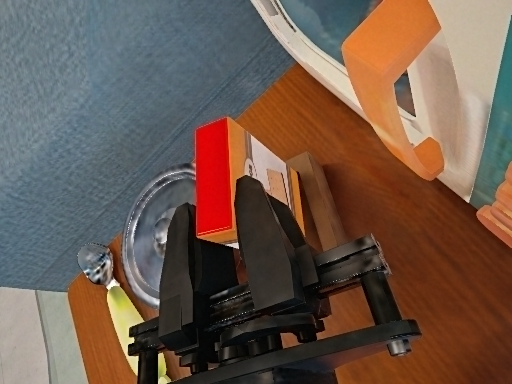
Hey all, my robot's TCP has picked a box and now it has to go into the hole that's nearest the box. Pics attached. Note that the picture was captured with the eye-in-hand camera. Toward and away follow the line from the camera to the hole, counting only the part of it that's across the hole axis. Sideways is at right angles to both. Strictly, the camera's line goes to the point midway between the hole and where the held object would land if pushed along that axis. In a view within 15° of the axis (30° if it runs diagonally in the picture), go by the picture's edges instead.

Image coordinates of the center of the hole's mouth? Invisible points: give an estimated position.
[293, 216]

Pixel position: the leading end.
[288, 214]

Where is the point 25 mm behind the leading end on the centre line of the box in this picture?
[268, 204]

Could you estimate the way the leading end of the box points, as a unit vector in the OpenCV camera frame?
[0.49, 0.27, 0.83]

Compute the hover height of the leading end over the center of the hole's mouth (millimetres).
2.8

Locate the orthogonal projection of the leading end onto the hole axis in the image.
[291, 215]

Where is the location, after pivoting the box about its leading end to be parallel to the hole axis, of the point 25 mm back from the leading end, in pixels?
[268, 205]

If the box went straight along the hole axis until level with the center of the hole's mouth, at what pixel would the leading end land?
[290, 215]

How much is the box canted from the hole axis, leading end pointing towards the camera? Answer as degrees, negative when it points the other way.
1

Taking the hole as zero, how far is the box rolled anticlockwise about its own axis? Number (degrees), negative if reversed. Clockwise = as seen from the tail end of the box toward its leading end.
-9

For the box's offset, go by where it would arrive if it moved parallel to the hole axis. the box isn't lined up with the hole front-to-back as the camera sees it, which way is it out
back, away from the camera

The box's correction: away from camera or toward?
Toward the camera.
